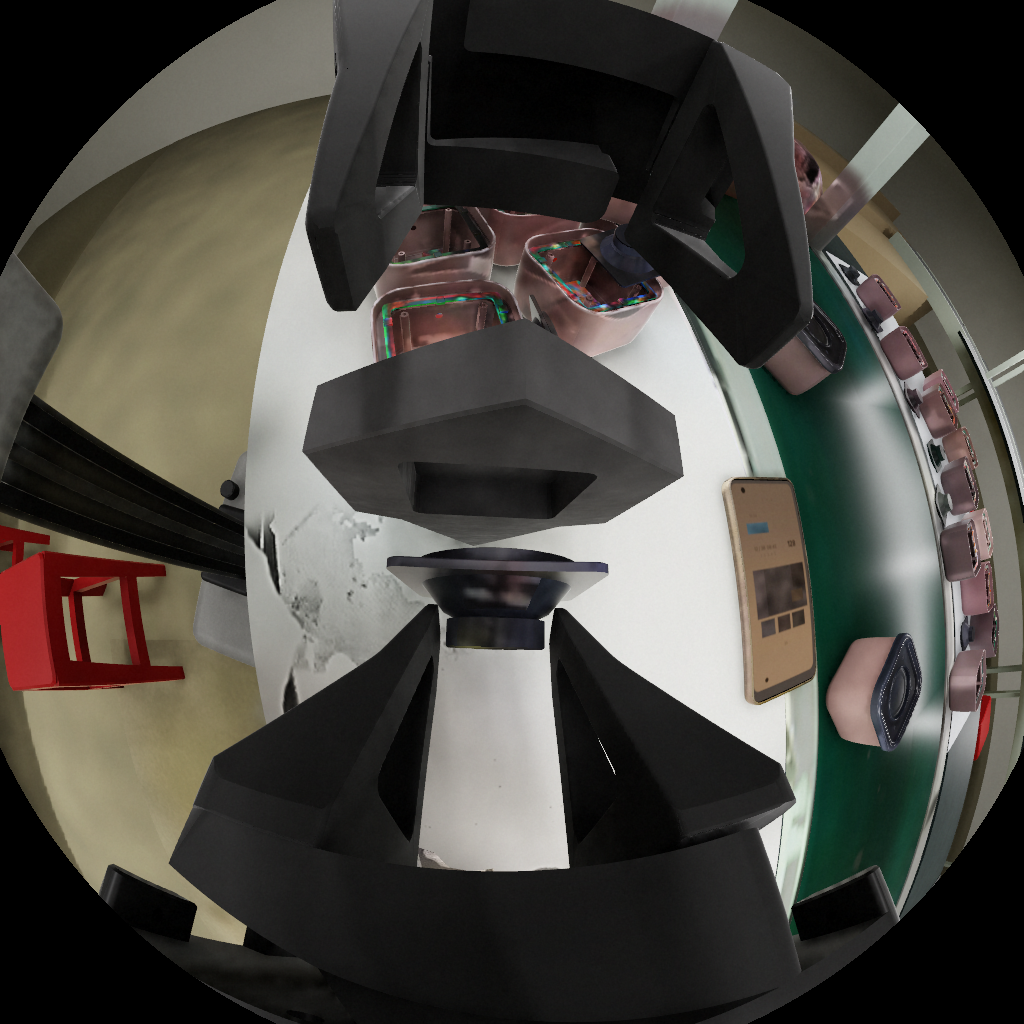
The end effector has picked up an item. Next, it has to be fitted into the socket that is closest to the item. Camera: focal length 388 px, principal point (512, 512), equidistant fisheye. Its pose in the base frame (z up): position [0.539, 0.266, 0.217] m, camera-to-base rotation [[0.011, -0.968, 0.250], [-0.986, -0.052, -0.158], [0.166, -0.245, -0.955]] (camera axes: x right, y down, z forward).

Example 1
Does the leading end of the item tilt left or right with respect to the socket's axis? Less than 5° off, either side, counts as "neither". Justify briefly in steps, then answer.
Leading end at (497, 564)
20 mm back along its center line: (495, 633)
If it were straight, that would be at (496, 633)
The difference has a component of 0.7 px left
At about 3.51 px/mm, that's 0.7 / 3.51 = 0.2 mm
Its rear end leans asin(0.2 / 20) = 1° that way, so its leading end points right
Final answer: neither
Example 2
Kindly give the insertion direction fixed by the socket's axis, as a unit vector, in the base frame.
[1.00, 0.00, 0.00]
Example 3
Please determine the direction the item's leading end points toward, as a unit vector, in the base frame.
[0.99, -0.02, -0.10]
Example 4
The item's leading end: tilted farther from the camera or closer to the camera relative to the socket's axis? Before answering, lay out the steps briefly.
If it were straight, the item would be seen about 83° from end-on
It's seen about 77° from end-on
Its rear end leans 83 - 77 = 6° closer to the camera, so its leading end points farther from the camera
Final answer: farther
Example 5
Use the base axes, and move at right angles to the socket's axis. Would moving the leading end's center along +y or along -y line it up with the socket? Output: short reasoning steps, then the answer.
Move right ≈ -2.4 mm, along [0.00, -0.99, 0.12]
Move farther from the camera ≈ 5.3 mm, along [0.00, -0.12, -0.99]
y: -2.4 × -0.99 + 5.3 × -0.12 = 1.7 mm
Final answer: +y
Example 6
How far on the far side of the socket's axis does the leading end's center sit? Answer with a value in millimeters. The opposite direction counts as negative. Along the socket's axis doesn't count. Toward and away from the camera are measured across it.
-5.3
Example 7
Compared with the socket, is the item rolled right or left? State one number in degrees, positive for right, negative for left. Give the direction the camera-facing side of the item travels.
-6
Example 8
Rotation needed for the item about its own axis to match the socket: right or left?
right
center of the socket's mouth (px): (490, 496)
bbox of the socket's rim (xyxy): [395, 460, 601, 519]
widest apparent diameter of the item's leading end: 160 px
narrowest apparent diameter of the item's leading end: 36 px
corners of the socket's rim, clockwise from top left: (395, 460), (601, 474), (551, 519), (414, 512)
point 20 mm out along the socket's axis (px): (489, 559)
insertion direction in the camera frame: [0.01, -0.97, 0.25]
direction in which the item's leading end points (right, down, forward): [0.02, -0.94, 0.35]
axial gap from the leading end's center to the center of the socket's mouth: 22.4 mm
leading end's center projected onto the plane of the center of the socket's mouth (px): (498, 491)
